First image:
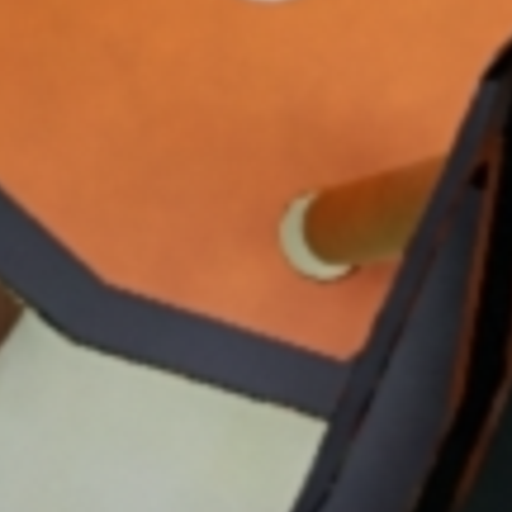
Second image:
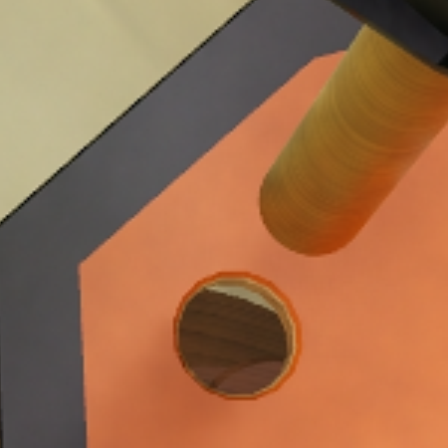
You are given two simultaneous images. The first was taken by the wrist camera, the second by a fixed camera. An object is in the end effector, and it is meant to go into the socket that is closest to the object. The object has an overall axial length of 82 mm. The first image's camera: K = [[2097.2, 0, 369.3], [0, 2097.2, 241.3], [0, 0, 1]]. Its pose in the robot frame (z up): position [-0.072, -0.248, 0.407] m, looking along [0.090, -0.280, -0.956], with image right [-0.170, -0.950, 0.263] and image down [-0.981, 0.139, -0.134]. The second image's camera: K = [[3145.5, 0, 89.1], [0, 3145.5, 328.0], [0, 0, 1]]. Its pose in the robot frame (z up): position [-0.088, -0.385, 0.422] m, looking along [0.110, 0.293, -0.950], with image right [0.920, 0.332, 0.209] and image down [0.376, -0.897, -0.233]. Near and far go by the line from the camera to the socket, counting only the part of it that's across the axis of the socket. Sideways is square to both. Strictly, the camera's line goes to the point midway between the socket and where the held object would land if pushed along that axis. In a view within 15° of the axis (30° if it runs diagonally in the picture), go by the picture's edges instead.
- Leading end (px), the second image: (308, 208)
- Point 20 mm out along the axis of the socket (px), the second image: (306, 272)
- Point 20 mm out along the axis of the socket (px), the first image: (372, 207)
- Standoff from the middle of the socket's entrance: 20.8 mm
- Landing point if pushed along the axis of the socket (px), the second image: (236, 278)
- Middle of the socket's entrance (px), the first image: (324, 234)
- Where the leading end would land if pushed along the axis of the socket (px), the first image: (288, 254)
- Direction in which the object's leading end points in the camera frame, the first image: [-0.30, 0.06, 0.95]
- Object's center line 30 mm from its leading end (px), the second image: (398, 84)
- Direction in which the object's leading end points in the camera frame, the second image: [-0.13, 0.23, 0.96]
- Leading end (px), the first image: (335, 228)
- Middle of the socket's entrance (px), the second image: (237, 335)

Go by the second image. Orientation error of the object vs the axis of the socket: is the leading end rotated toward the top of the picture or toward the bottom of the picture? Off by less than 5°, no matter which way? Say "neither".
neither
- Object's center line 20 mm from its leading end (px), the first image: (399, 212)

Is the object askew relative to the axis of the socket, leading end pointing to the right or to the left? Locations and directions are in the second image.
Right

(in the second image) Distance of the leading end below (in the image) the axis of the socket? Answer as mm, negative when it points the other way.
-4.7
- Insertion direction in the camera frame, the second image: [-0.21, 0.23, 0.95]
